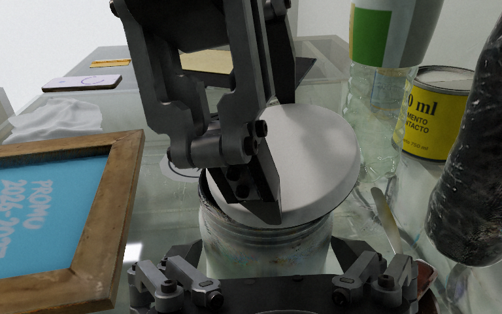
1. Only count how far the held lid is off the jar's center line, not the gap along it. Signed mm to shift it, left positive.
9.8 mm
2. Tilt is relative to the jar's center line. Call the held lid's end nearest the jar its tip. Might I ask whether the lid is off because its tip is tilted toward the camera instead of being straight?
No
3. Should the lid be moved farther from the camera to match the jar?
Yes
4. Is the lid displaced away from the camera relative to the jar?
No
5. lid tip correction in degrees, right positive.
-13
